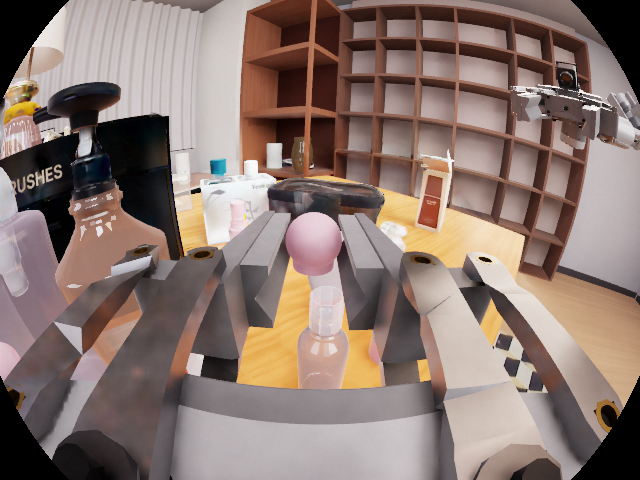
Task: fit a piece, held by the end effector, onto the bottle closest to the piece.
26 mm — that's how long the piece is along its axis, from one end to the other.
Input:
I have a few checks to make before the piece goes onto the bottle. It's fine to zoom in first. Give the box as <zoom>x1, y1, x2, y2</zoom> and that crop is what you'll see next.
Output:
<zoom>220, 190, 370, 340</zoom>
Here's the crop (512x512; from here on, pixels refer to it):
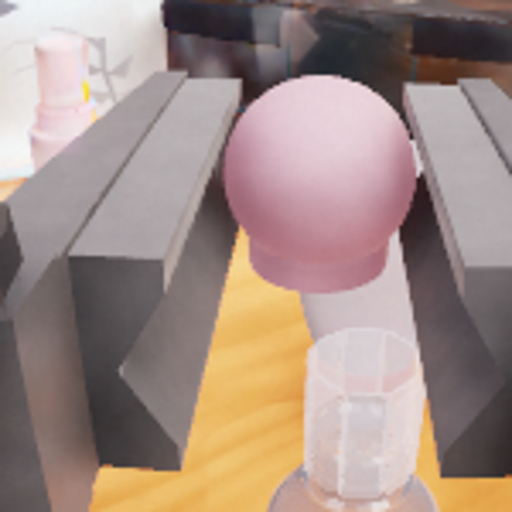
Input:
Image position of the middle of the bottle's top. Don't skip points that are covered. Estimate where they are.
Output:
[366, 359]
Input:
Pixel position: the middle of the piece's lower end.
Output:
[317, 258]
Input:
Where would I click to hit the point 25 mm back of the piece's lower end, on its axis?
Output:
[322, 85]
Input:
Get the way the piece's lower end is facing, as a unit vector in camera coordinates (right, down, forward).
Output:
[-0.03, 0.92, 0.40]
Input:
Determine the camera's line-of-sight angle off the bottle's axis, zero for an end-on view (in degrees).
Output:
52 deg
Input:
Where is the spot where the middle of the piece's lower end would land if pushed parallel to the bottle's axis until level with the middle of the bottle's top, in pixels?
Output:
[314, 350]
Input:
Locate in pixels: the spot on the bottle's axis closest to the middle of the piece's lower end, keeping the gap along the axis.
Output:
[373, 267]
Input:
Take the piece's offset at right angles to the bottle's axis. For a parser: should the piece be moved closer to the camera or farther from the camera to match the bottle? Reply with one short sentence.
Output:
It should be moved closer to the camera.
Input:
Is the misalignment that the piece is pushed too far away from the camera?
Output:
Yes
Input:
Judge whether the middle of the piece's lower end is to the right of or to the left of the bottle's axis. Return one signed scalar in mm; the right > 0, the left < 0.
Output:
-8
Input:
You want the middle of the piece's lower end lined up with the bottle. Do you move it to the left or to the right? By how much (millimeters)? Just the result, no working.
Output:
Right, 8 mm
